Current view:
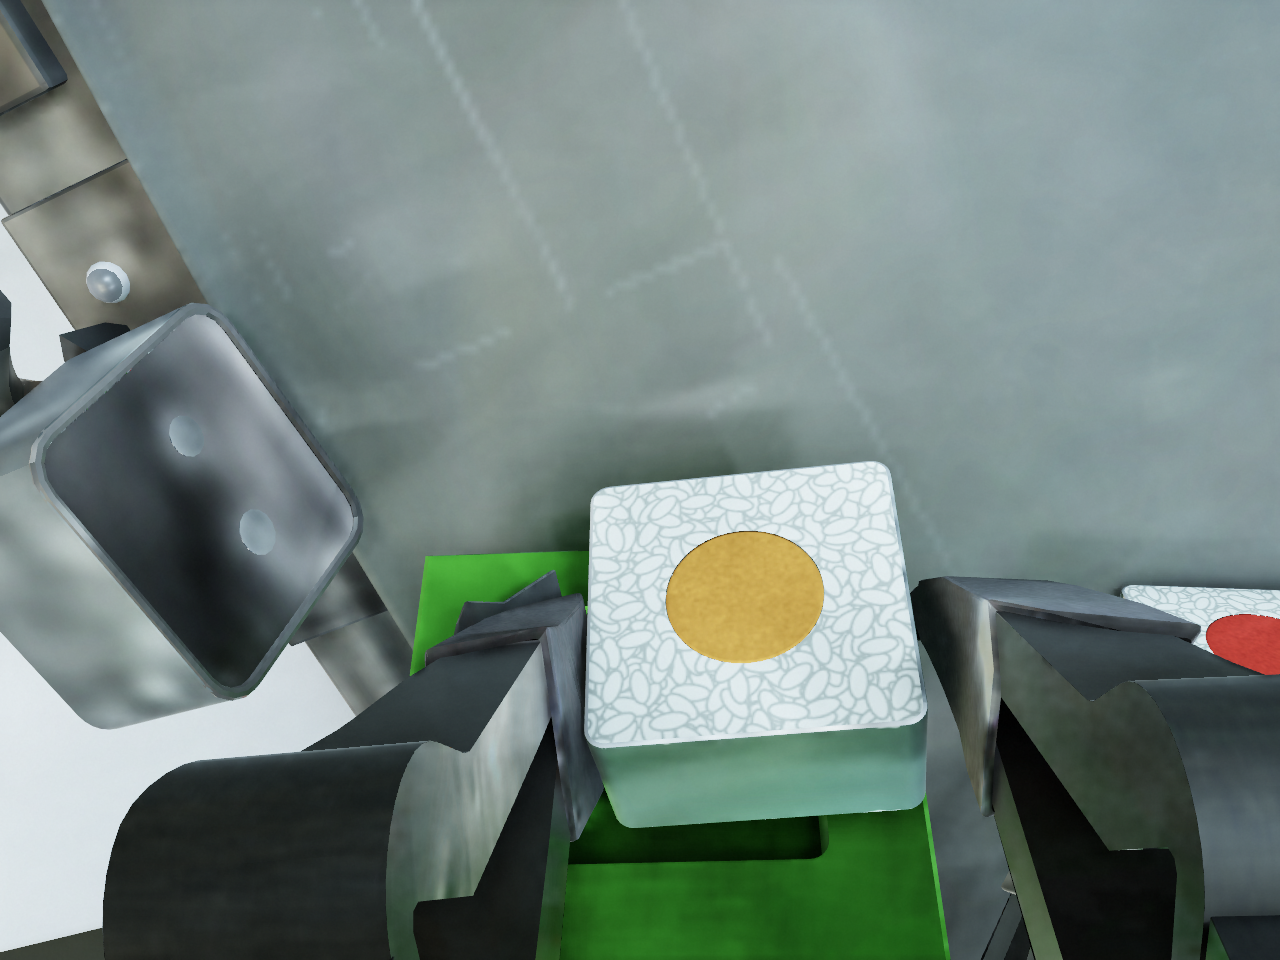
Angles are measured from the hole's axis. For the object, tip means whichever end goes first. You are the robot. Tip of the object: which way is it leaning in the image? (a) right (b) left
a

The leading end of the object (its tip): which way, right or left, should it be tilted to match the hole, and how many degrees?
Left, 5.3°

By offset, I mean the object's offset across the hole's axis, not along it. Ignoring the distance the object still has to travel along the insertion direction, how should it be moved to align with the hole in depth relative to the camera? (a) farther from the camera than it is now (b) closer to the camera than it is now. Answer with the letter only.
b

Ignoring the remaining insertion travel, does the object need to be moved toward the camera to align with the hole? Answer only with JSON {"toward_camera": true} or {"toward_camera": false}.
{"toward_camera": true}

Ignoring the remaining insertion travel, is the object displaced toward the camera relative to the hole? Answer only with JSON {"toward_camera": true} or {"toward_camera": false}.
{"toward_camera": false}

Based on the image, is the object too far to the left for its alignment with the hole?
No
